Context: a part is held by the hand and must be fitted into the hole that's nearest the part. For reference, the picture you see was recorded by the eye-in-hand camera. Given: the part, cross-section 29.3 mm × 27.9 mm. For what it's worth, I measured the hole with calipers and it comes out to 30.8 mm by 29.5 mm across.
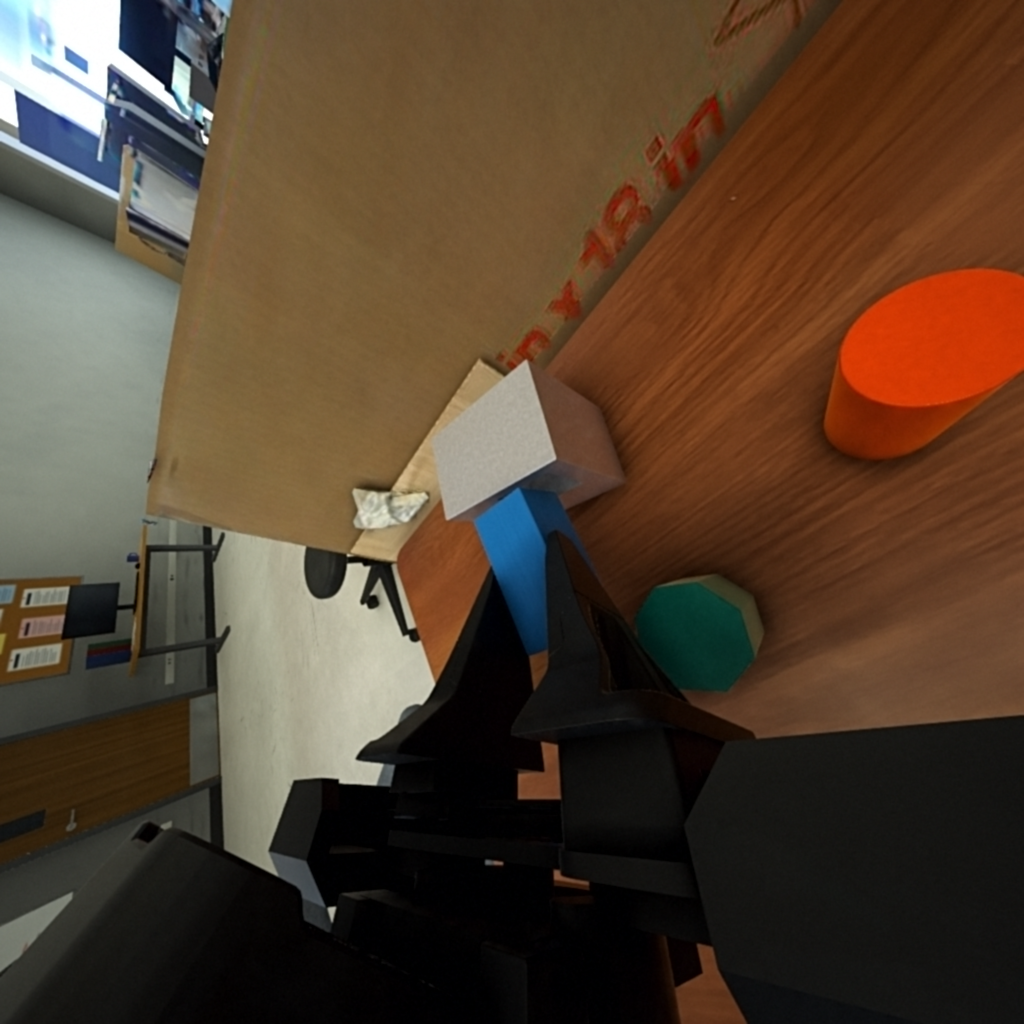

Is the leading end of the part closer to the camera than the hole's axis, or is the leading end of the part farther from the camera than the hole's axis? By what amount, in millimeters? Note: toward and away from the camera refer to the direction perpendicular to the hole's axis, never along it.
5.6 mm closer

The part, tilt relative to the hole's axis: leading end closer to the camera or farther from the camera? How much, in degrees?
1° farther

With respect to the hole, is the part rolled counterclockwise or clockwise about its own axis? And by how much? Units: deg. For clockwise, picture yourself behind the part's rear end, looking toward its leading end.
2° clockwise

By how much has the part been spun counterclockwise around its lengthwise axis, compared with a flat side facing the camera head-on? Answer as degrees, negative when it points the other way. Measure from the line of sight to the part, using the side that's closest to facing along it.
32

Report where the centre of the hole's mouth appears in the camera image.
[541, 491]

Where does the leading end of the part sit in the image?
[515, 505]

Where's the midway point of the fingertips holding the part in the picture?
[527, 554]

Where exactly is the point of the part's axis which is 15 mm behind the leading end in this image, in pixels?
[528, 535]

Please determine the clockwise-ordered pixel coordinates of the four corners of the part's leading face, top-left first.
[472, 520], [518, 486], [555, 490], [513, 519]

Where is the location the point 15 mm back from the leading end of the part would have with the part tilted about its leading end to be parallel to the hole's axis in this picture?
[523, 537]

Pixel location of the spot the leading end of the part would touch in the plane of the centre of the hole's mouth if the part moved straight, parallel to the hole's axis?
[512, 494]
